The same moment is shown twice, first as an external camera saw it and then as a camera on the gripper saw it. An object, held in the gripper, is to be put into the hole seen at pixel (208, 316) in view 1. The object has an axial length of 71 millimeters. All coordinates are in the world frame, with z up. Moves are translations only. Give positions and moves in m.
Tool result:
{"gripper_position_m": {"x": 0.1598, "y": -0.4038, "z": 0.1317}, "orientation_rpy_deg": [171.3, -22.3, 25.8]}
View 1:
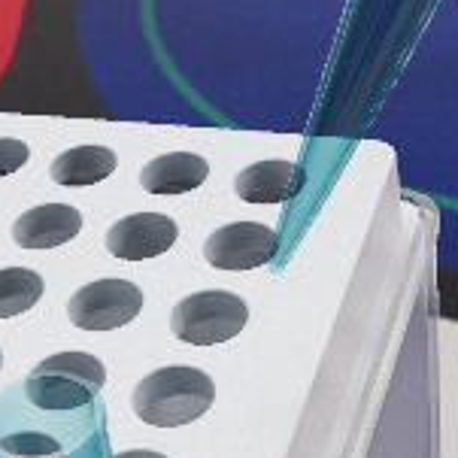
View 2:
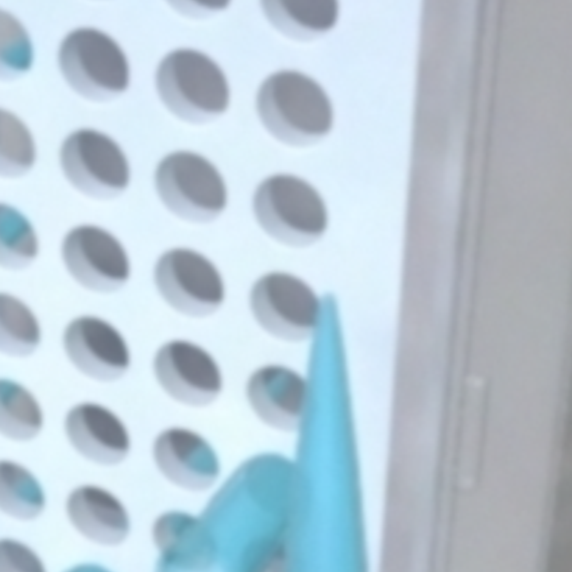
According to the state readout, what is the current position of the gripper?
{"x": 0.1598, "y": -0.4038, "z": 0.1317}
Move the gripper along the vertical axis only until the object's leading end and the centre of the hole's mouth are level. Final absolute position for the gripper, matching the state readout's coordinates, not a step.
{"x": 0.1598, "y": -0.4038, "z": 0.1225}
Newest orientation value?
[171.3, -22.3, 25.8]
